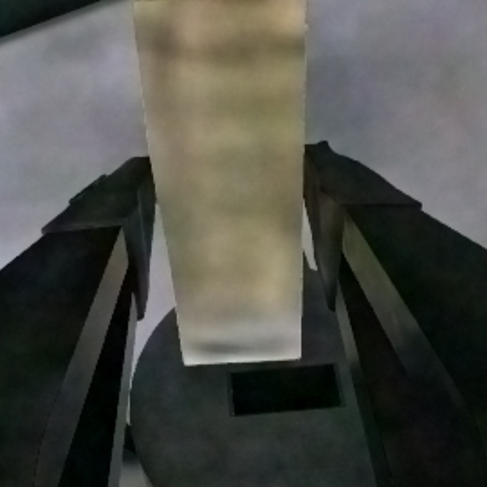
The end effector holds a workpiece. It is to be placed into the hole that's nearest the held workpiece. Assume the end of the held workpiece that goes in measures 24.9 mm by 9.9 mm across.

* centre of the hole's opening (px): (284, 388)
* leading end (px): (241, 345)
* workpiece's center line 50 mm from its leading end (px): (229, 144)
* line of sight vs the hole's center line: 29°
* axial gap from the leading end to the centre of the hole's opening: 28.1 mm
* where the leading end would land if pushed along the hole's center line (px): (246, 410)
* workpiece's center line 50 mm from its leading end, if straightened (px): (229, 178)

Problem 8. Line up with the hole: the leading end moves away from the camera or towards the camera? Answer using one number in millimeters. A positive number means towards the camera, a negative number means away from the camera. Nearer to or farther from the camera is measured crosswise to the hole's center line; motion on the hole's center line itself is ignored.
-5.6

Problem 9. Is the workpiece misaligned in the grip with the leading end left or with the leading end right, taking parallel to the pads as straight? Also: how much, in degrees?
right, 1°

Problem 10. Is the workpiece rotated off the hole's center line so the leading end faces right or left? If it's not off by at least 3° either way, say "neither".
neither

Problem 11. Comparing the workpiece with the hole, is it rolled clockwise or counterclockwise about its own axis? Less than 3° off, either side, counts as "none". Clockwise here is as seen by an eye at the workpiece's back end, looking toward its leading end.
none

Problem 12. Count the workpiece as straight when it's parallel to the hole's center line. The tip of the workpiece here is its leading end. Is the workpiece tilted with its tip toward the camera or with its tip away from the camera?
It's tilted 11° with its tip toward the camera.

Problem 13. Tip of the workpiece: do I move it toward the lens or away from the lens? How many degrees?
Away from the lens, 11°

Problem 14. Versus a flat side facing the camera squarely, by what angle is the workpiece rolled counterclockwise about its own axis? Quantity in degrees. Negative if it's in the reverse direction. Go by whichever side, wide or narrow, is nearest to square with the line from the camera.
0
